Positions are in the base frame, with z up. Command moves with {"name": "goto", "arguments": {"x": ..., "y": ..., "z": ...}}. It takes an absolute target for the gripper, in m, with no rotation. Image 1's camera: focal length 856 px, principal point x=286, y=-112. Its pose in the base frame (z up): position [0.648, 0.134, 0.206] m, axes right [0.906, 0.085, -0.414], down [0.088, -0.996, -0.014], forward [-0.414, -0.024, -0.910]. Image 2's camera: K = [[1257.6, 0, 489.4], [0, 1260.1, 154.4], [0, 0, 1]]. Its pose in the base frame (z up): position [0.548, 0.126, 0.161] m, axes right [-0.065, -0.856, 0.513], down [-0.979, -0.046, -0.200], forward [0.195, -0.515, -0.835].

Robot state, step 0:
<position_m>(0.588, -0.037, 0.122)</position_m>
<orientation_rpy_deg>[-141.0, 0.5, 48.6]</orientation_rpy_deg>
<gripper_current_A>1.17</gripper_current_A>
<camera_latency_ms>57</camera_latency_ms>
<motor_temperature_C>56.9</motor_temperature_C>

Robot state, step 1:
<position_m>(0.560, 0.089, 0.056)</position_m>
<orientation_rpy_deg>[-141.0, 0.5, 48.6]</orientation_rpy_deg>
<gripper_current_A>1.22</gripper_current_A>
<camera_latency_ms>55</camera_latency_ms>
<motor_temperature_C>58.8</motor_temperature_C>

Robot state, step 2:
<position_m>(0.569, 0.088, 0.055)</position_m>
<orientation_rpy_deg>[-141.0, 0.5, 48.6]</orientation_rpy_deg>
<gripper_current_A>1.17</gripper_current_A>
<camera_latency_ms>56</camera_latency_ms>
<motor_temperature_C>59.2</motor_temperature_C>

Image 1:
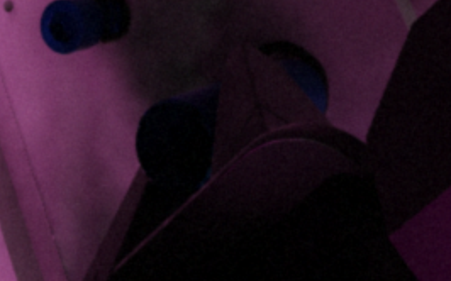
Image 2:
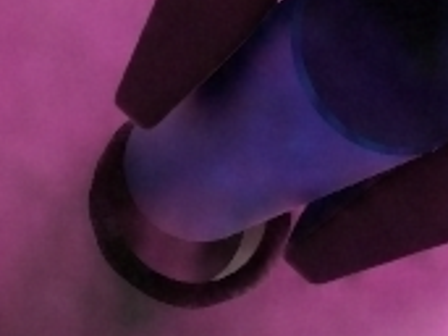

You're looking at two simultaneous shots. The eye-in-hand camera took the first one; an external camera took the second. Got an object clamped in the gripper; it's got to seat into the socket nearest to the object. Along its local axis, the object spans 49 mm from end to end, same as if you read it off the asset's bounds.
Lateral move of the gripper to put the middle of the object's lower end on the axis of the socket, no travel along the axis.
{"name": "goto", "arguments": {"x": 0.565, "y": 0.088, "z": 0.055}}
